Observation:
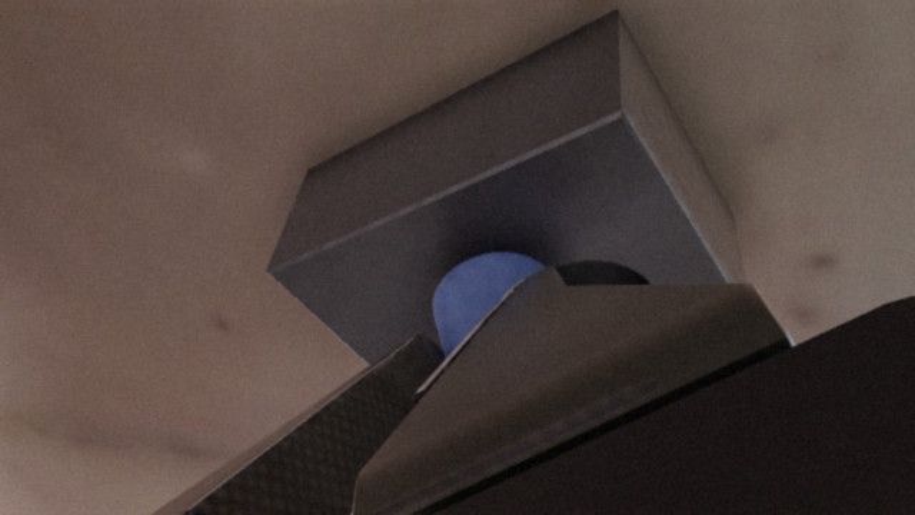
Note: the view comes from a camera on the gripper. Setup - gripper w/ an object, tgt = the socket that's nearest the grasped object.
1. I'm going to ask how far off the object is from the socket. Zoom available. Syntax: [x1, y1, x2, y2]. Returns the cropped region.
[260, 30, 730, 500]
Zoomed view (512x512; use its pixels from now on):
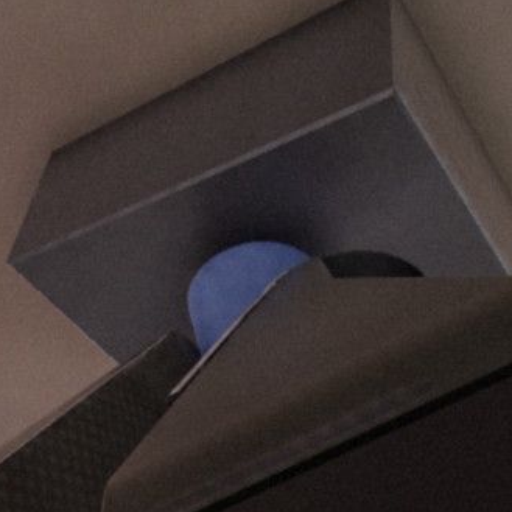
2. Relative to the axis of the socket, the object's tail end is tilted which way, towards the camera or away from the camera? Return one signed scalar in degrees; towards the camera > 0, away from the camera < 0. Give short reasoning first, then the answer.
Leading end at [256, 295]
10 mm back along its center line: [266, 343]
If it were straight, that would be at [249, 349]
The difference has a component of 5.9 px towards the camera
At about 4.69 px/mm, that's 5.9 / 4.69 = 1.3 mm
Its tail end leans asin(1.3 / 10) = 7° that way, so its leading end points away from the camera
=> +7
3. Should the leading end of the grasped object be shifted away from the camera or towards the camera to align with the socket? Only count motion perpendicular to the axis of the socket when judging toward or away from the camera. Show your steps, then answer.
Leading end at [256, 295], socket at [361, 300]
Gap along the axis ≈ 4.7 mm
Pushed straight in, it lands at [259, 271]
Its miss has a component of 22.0 px towards the camera
Scale that way ≈ 4.6 px/mm
Offset = 22.0 / 4.6 = 4.8 mm
=> away
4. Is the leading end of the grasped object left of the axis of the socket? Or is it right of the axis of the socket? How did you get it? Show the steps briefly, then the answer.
Leading end at [256, 295], socket at [361, 300]
Gap along the axis ≈ 4.7 mm
Pushed straight in, it lands at [259, 271]
Its miss has a component of 104.3 px left
Scale that way ≈ 6.78 px/mm
Offset = 104.3 / 6.78 = 15.4 mm
=> left
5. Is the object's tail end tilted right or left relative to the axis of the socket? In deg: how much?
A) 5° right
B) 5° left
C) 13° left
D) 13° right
D
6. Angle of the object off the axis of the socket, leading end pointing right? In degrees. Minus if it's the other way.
-13
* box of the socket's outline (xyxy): [291, 251, 433, 345]
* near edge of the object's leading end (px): [254, 240]
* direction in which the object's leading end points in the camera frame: [-0.10, -0.60, 0.79]
